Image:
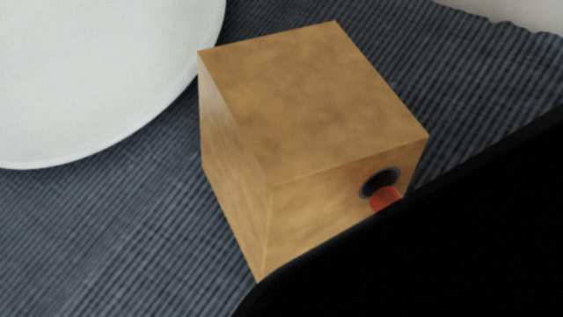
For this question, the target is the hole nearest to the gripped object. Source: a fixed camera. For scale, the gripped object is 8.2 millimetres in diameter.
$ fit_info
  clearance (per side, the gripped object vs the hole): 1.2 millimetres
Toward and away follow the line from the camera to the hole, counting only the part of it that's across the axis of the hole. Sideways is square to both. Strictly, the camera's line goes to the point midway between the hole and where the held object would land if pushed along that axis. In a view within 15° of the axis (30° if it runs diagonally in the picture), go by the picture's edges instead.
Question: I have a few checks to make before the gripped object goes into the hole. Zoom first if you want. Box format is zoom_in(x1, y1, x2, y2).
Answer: zoom_in(330, 130, 430, 230)
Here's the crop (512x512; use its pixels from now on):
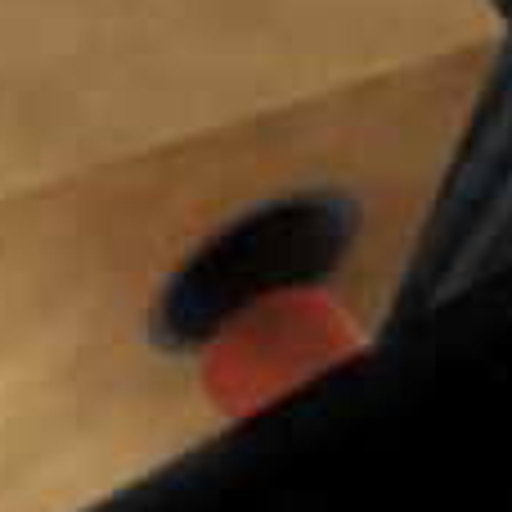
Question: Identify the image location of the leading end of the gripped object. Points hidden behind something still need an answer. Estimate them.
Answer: (265, 343)
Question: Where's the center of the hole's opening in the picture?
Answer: (254, 273)
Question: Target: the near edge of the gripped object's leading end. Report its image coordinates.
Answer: (239, 306)
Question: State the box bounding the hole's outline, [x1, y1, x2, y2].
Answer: [163, 201, 343, 342]
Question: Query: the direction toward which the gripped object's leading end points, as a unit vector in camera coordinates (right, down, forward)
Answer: [-0.38, -0.65, 0.66]
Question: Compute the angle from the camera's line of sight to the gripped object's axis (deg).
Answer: 58°
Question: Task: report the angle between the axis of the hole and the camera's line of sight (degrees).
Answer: 64°
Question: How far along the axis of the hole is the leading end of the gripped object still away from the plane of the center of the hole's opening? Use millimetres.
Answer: 3.6 mm
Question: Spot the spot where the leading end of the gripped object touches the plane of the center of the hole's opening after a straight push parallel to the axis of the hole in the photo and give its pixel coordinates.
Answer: (228, 290)
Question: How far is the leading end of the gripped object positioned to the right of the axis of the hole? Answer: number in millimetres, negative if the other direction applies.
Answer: -1.5
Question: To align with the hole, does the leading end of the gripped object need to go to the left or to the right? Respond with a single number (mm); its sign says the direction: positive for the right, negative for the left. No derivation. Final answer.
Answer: 1.5
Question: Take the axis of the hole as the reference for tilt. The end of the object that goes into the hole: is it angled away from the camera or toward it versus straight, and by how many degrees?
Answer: Away from the camera, 8°
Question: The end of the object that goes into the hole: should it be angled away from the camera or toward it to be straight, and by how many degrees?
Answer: Toward the camera, 8°
